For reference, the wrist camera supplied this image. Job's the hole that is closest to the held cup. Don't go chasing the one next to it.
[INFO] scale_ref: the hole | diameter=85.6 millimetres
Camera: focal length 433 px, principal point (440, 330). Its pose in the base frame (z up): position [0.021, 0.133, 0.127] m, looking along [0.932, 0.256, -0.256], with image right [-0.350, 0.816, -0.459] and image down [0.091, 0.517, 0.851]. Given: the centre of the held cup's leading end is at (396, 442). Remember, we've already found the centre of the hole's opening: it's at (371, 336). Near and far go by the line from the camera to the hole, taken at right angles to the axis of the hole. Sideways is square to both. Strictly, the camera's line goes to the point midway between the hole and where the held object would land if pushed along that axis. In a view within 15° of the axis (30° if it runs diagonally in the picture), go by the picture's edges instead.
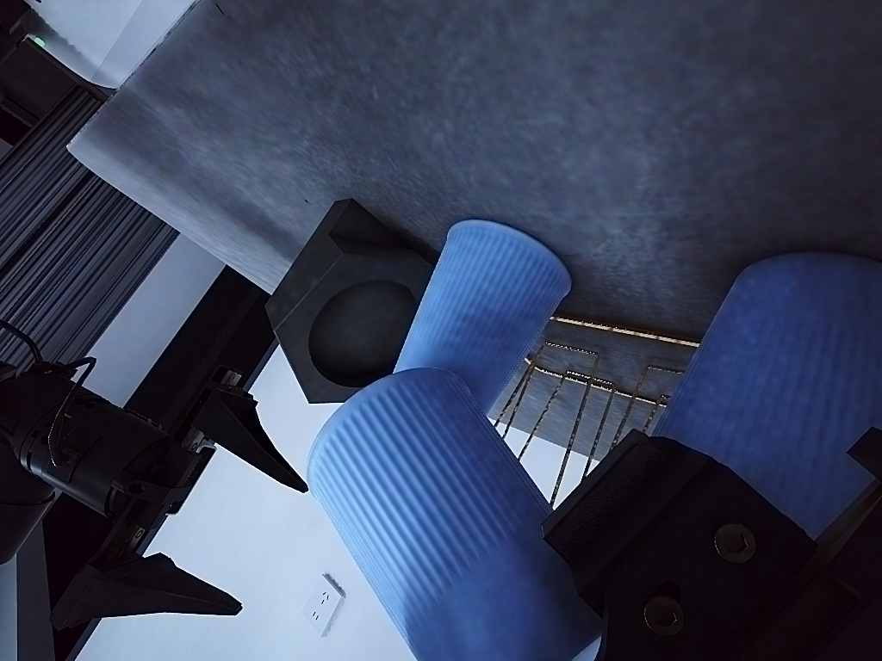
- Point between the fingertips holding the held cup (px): (511, 602)
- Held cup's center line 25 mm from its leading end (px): (422, 482)
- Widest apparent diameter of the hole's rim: 124 px
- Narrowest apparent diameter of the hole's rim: 101 px
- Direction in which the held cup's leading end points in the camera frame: [-0.52, -0.48, 0.71]
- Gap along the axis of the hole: 0.1123 m
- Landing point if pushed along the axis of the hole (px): (332, 329)
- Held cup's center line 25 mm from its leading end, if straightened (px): (418, 482)
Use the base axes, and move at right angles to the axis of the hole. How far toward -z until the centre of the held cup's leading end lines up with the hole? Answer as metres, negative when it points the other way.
0.0108
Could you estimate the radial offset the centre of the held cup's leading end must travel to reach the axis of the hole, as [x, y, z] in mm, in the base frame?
[7.8, 25.3, -10.8]
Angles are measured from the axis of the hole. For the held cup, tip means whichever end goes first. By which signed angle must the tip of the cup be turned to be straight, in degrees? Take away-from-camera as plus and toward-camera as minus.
+4°
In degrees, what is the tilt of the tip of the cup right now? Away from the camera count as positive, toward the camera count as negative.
-4°
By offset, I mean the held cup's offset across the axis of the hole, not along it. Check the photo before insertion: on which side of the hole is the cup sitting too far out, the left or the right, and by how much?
The left, 19.5 mm
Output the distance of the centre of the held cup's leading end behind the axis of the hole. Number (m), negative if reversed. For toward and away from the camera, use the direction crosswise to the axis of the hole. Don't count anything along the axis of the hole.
-0.0209
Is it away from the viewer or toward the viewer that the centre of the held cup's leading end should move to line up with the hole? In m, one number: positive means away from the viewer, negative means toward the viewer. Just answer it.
0.0209
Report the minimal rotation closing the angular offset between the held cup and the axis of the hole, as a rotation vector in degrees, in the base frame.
[2, 1, 4]
